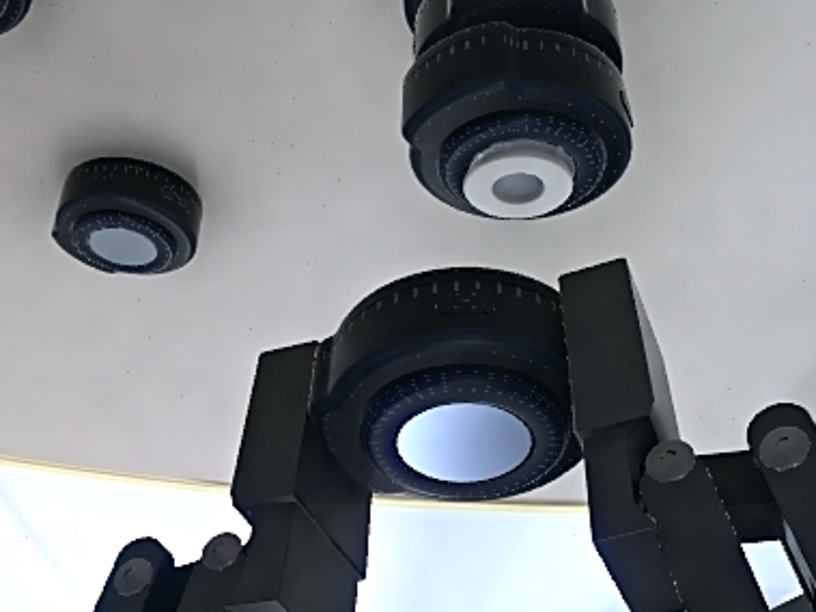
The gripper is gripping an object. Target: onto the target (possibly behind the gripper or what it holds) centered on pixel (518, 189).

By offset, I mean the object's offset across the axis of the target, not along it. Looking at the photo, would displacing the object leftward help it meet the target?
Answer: No
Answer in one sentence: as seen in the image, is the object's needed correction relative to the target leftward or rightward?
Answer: Its needed correction is rightward.
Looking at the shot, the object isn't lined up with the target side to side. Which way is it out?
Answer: Left
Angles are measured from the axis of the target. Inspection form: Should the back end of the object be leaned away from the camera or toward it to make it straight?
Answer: The back end should be leaned 15° away from the camera.
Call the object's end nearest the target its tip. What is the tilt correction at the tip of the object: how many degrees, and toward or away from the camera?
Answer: 15° toward the camera
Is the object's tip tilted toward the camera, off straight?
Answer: No.
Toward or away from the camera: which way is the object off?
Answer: Toward the camera
